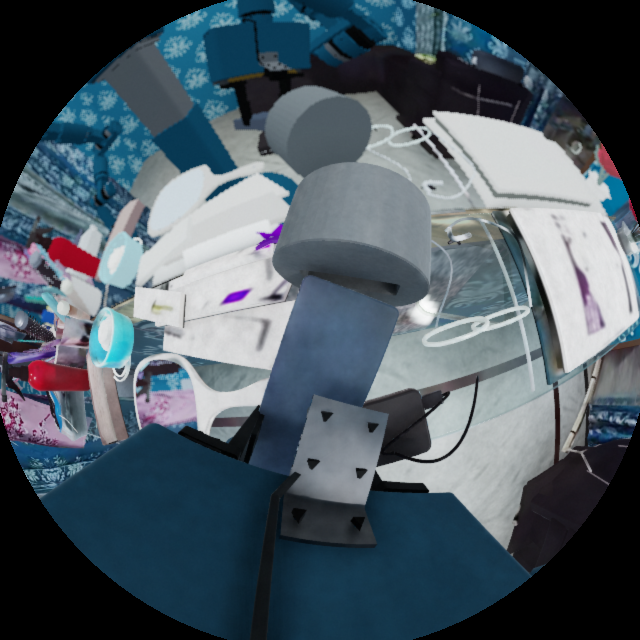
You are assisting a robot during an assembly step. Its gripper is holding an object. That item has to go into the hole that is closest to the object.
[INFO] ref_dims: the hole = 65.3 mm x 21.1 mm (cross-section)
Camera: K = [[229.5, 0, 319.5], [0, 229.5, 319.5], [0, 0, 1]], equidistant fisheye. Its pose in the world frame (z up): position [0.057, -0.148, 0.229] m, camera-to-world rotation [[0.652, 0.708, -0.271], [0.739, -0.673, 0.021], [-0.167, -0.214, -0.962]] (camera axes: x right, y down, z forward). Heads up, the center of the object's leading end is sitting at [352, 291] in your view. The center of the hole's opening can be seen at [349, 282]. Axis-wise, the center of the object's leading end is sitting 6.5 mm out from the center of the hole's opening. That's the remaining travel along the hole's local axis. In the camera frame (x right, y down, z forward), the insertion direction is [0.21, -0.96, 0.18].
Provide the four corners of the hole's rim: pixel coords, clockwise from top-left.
[298, 269], [400, 285], [395, 295], [305, 281]

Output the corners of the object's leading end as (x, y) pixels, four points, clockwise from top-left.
[307, 273], [399, 308], [389, 307], [308, 276]

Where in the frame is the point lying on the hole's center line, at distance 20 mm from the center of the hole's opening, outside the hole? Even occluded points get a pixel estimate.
[343, 311]

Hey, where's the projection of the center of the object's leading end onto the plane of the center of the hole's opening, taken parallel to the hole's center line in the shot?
[354, 282]

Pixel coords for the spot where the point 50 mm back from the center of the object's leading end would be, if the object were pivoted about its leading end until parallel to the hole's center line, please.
[337, 369]

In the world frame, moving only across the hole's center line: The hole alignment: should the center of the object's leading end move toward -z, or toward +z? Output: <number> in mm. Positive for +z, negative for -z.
-2.0

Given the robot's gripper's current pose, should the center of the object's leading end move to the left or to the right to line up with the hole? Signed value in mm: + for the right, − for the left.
-3.3

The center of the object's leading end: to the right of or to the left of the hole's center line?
right

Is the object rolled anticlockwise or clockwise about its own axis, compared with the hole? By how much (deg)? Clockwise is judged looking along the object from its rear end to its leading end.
clockwise, 16°

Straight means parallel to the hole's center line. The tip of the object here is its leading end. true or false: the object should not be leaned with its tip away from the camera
false

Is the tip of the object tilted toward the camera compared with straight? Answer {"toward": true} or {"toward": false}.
{"toward": true}

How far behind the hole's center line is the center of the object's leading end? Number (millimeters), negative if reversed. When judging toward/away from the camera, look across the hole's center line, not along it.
-2.4

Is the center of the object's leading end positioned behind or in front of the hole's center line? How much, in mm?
in front, 2.4 mm

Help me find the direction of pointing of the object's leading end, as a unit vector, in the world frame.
[-0.43, 0.88, 0.20]

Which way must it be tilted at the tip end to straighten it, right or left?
left

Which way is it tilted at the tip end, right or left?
right

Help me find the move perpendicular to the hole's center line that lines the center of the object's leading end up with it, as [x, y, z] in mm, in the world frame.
[-2.8, -2.1, -2.0]

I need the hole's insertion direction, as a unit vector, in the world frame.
[-0.59, 0.81, 0.00]
